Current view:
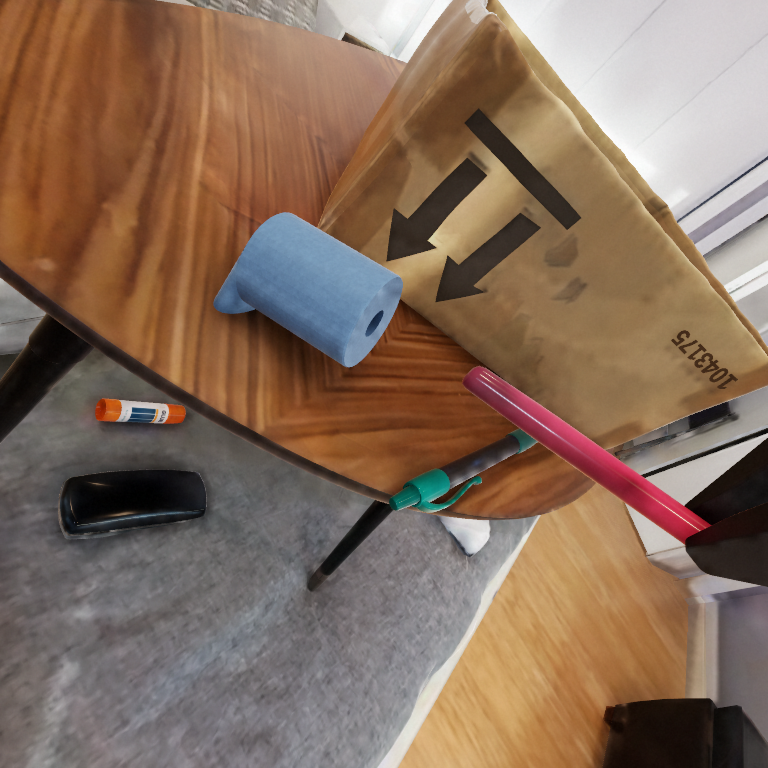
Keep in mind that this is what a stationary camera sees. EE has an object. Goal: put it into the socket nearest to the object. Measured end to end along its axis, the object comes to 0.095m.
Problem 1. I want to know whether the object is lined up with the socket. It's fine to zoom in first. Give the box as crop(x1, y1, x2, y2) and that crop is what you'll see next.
crop(280, 180, 590, 490)
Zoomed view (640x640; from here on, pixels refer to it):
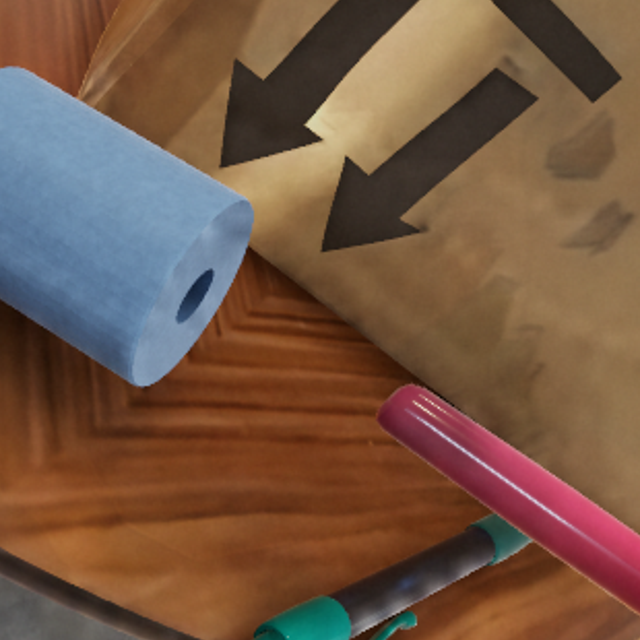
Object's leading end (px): (385, 398)
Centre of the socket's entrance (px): (195, 296)
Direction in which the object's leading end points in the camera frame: [-0.80, -0.59, 0.12]
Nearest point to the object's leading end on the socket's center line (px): (379, 409)
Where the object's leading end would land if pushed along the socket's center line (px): (199, 285)
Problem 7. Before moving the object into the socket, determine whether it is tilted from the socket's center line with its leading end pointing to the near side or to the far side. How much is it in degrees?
3° to the near side
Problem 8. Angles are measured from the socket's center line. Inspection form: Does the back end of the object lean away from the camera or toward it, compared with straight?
The back end leans 3° away from the camera.
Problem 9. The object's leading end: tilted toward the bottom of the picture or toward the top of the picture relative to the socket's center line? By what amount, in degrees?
4° up
